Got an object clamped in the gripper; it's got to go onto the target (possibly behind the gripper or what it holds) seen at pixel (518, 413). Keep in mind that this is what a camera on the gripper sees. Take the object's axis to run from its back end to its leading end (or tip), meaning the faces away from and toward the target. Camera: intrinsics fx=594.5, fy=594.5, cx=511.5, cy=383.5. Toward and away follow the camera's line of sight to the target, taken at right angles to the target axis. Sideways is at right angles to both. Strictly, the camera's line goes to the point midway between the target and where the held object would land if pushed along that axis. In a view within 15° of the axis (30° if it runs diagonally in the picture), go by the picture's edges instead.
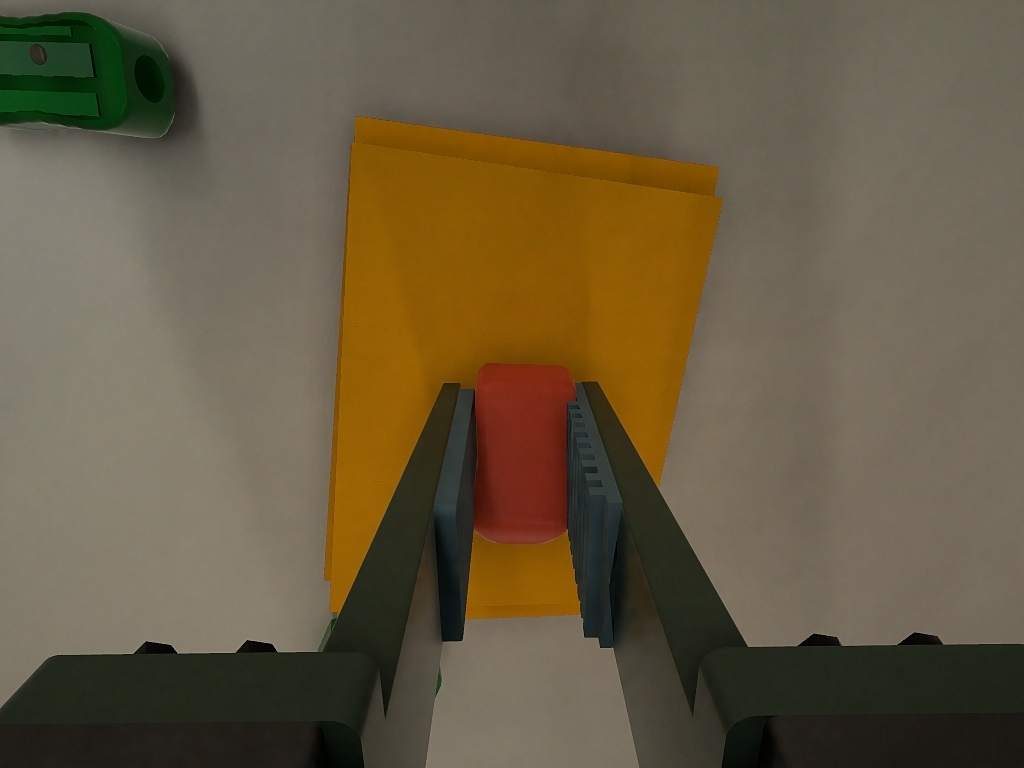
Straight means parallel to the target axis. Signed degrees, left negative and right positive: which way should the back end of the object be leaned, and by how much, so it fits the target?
+12°
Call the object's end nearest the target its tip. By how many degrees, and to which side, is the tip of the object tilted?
12° to the right
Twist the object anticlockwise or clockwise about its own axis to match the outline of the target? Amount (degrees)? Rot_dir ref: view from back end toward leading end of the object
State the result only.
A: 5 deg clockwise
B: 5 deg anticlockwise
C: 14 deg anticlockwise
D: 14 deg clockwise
A
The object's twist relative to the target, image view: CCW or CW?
CCW
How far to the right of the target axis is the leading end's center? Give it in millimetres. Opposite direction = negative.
-3
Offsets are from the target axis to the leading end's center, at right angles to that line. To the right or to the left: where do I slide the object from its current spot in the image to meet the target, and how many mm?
To the right, 3 mm
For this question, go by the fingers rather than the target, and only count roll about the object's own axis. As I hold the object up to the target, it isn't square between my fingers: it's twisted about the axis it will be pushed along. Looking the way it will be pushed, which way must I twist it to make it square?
Counterclockwise
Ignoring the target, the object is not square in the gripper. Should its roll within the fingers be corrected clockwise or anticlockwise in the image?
Anticlockwise
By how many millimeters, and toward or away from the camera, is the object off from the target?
3 mm away from the camera.
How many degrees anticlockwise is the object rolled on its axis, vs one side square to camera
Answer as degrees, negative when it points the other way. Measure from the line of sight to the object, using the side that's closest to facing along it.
-7
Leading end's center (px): [520, 438]
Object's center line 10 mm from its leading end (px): [521, 463]
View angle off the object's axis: 29 deg
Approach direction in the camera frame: [-0.22, -0.31, 0.93]
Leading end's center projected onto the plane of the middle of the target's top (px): [515, 430]
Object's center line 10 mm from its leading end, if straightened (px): [531, 458]
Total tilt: 12 deg
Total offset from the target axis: 4 mm
